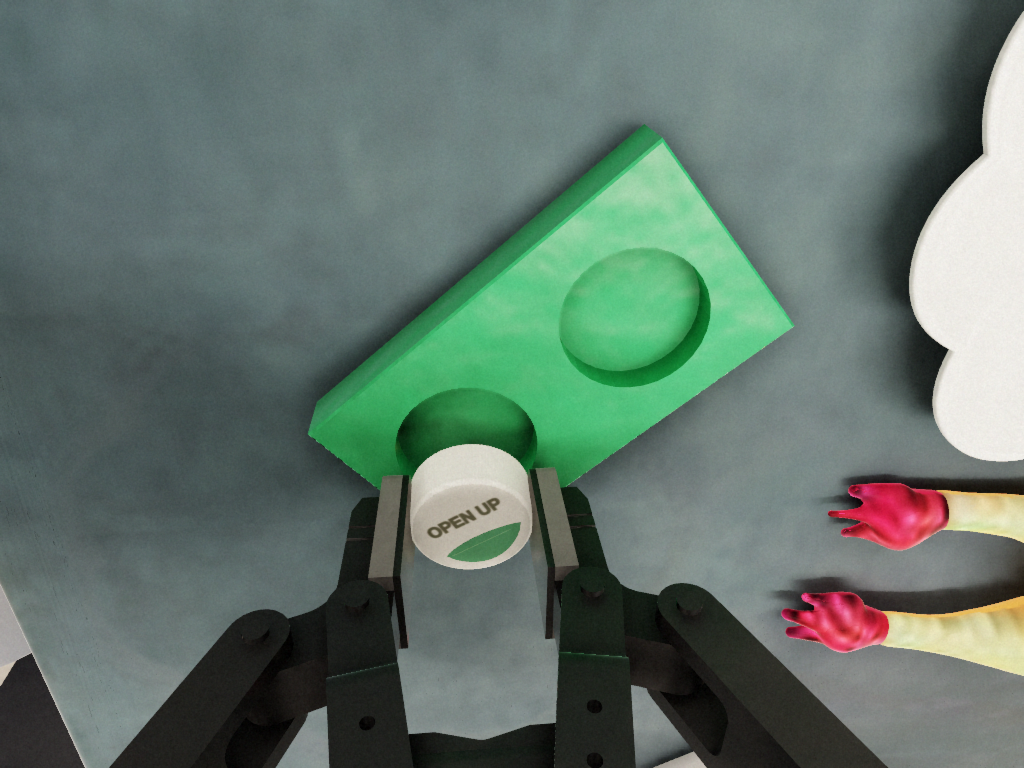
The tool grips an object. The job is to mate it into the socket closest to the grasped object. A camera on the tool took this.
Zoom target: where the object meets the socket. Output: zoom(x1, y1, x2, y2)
zoom(370, 290, 680, 600)
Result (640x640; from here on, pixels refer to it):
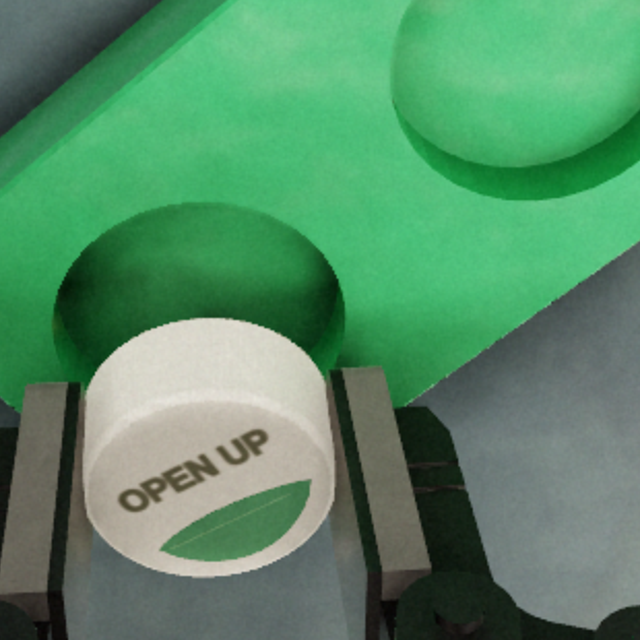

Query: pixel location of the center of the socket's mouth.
(200, 327)

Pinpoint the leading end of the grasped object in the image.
(207, 413)

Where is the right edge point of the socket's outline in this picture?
(345, 319)

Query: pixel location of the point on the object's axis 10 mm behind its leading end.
(209, 469)

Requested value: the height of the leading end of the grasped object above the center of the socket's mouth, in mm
3 mm

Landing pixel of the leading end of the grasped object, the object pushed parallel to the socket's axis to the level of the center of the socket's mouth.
(206, 398)

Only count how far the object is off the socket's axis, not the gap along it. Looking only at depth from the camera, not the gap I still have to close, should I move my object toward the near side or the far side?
Toward the near side.

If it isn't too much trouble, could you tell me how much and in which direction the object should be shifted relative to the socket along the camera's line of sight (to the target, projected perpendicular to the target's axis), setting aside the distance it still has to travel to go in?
11 mm toward the camera

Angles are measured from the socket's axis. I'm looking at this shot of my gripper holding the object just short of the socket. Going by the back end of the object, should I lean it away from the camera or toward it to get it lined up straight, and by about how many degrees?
Toward the camera, 3°

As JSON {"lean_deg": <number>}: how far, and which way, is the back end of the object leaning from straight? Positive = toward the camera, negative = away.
{"lean_deg": -3}
